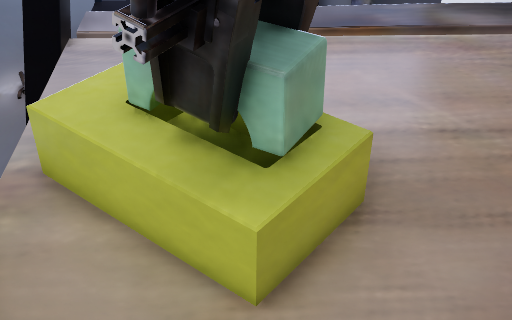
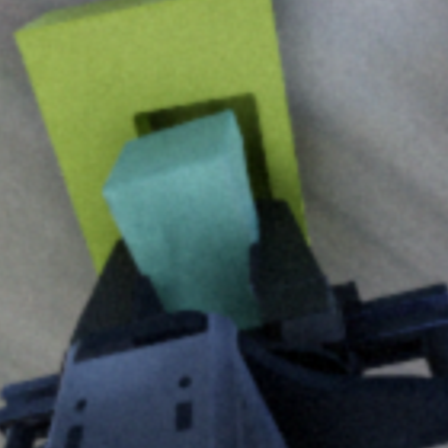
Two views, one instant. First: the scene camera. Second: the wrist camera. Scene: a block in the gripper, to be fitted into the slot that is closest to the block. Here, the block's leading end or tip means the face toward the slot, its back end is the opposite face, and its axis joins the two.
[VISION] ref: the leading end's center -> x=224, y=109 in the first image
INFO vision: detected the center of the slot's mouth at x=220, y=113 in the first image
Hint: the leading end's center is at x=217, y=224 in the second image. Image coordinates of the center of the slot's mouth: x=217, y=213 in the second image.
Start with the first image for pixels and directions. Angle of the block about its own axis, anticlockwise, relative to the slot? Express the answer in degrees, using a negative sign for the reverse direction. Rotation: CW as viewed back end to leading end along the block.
8
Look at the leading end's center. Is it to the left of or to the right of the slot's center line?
right
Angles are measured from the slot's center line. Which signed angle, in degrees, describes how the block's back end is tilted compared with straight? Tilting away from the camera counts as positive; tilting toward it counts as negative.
-2°
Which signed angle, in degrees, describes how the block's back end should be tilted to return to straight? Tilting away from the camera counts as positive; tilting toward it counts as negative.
+2°
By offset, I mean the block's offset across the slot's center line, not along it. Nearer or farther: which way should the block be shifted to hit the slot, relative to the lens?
Farther
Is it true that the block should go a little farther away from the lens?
Yes
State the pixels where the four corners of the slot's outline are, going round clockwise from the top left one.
x=123, y=102, x=186, y=69, x=324, y=125, x=266, y=169
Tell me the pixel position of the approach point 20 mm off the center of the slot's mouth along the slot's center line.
x=219, y=61
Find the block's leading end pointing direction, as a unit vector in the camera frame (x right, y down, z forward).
[-0.01, 0.80, 0.61]
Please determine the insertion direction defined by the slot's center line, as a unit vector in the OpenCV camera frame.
[-0.01, 0.81, 0.58]
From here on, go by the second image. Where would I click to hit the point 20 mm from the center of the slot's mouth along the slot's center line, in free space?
x=213, y=250
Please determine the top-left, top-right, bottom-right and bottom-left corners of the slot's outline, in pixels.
x=131, y=114, x=254, y=91, x=292, y=299, x=187, y=314
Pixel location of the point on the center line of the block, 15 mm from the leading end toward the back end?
x=213, y=253
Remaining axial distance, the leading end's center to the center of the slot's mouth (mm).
3 mm
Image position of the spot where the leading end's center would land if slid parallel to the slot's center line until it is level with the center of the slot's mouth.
x=217, y=220
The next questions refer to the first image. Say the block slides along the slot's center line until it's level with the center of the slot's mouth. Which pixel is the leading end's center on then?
x=224, y=115
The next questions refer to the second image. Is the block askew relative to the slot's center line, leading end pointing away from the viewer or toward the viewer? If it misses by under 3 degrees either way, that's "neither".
neither
